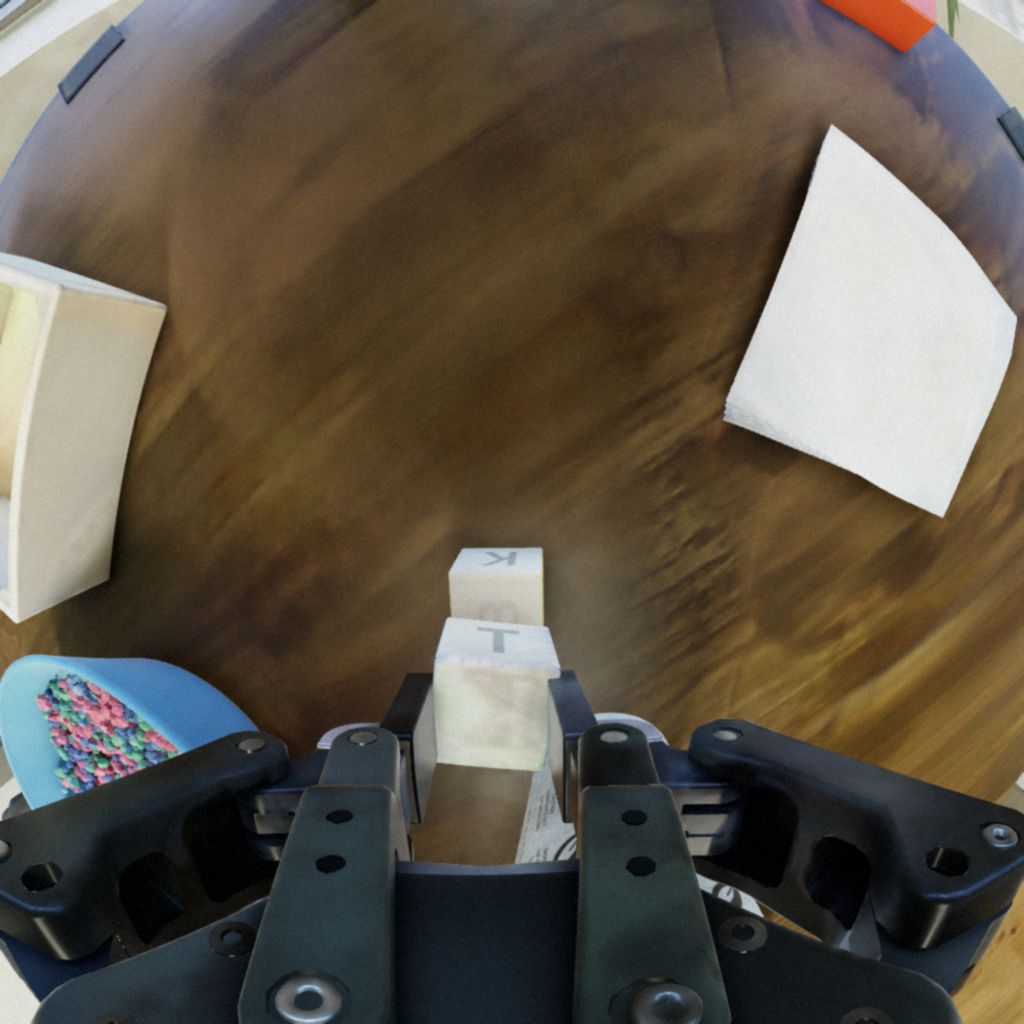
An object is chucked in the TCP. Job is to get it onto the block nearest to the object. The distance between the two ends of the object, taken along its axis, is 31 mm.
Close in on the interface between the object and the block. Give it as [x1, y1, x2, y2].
[360, 560, 590, 790]
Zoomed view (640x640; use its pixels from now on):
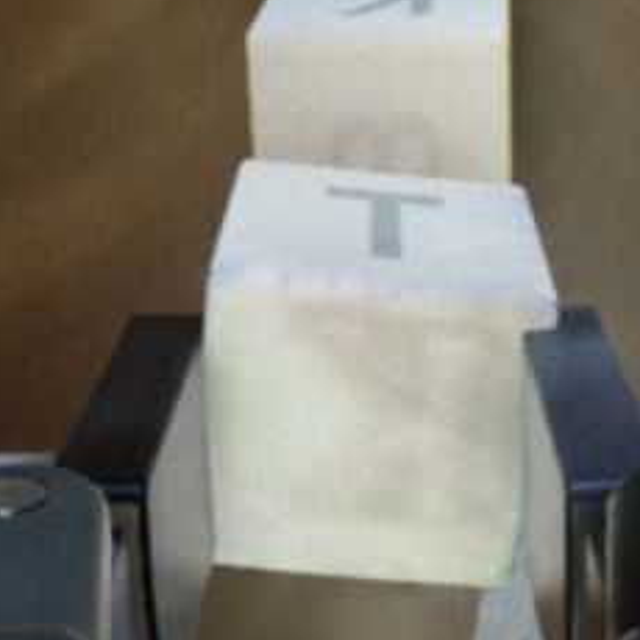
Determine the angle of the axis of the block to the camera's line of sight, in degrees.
23 deg
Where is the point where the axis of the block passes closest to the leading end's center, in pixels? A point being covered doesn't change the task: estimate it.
(368, 209)
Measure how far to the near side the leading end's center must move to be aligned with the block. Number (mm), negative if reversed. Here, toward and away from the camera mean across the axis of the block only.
10.7
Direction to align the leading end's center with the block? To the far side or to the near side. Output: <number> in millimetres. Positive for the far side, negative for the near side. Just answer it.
-10.7
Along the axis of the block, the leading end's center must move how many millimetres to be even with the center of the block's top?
15.0 mm
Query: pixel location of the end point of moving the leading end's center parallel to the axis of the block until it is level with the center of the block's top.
(379, 241)
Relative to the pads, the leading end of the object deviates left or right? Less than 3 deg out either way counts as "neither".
neither
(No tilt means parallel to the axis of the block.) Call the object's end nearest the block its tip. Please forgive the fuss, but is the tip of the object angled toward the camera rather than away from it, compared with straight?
No
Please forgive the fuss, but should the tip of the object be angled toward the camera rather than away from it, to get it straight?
Yes
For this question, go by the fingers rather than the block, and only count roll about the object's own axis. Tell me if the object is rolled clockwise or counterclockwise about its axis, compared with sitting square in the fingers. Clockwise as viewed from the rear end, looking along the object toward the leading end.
Clockwise
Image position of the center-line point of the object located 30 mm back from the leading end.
(368, 434)
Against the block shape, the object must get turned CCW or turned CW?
CCW
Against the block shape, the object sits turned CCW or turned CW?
CW
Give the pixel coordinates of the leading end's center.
(368, 301)
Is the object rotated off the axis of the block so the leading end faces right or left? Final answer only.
Left
